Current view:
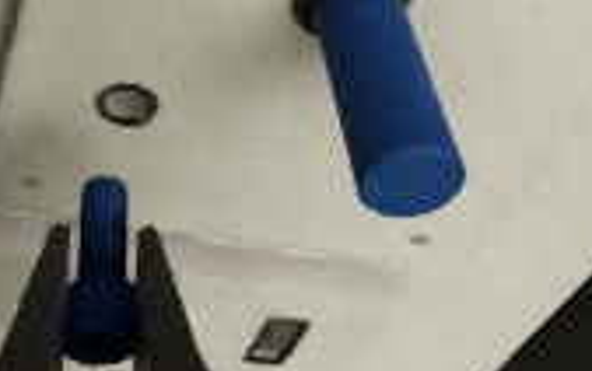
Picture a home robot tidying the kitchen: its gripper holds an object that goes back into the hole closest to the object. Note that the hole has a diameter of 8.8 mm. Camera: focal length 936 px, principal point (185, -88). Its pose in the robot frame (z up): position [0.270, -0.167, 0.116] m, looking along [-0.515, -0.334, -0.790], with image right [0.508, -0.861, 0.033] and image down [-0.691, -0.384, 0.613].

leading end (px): (105, 190)
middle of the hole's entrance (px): (127, 105)
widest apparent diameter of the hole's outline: 46 px
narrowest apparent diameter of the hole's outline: 30 px
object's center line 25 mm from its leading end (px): (100, 326)
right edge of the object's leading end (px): (128, 190)
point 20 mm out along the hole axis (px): (125, 192)
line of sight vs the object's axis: 52°
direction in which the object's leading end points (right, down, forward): [-0.04, -0.58, 0.81]
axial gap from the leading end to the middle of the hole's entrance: 23.2 mm
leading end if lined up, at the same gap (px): (125, 207)
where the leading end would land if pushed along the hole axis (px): (109, 88)
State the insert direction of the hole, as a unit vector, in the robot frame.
[0.00, 0.00, -1.00]
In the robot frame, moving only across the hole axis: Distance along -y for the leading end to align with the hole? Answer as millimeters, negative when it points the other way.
5.4
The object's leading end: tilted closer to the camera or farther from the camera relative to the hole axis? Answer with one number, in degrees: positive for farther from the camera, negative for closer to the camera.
2
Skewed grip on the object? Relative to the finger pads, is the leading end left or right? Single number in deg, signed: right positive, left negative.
0
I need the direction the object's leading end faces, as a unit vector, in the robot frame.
[-0.03, -0.01, -1.00]
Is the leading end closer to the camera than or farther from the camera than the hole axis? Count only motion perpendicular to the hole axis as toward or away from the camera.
closer
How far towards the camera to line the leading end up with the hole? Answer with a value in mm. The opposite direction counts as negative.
-4.8
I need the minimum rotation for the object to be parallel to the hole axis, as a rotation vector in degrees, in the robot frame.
[1, -2, 0]
